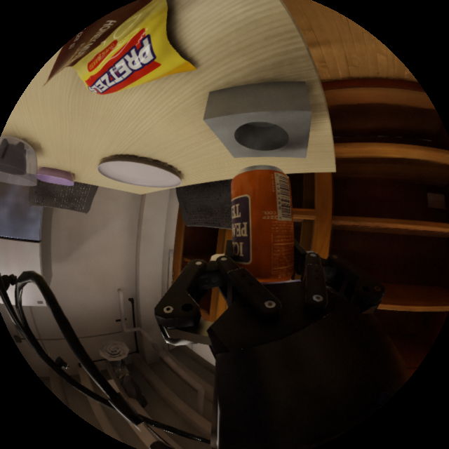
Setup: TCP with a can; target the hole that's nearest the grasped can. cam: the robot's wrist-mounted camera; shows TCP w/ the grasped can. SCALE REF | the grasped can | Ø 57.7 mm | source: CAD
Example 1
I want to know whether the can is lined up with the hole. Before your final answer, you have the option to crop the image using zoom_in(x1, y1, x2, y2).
zoom_in(170, 60, 420, 310)
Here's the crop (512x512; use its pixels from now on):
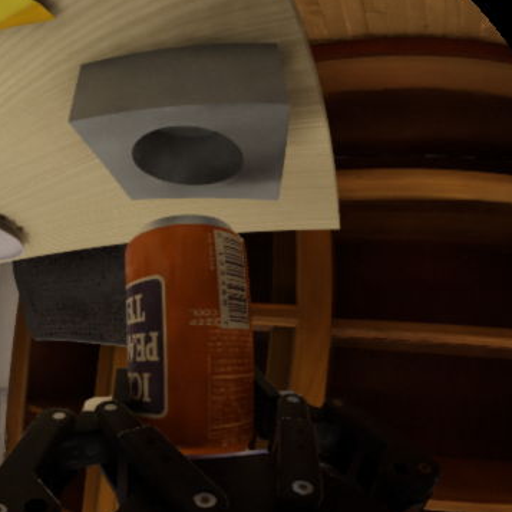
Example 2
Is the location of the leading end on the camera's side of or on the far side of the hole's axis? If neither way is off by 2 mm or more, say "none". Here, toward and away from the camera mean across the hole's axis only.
none
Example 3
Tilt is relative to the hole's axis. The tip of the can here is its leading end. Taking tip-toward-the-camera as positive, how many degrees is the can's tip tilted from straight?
-2 degrees
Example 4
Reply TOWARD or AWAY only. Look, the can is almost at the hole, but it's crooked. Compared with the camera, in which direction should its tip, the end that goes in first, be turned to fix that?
TOWARD
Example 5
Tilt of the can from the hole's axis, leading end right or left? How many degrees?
left, 7°
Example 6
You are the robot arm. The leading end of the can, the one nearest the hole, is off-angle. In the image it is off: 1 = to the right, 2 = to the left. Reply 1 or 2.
2
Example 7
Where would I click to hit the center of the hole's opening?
[187, 159]
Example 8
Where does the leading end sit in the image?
[184, 233]
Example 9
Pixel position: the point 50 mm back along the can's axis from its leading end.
[189, 337]
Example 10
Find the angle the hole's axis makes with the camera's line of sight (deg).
57°
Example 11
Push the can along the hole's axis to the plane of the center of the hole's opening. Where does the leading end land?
[187, 160]
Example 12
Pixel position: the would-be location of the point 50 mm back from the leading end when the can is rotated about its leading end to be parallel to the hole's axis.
[175, 336]
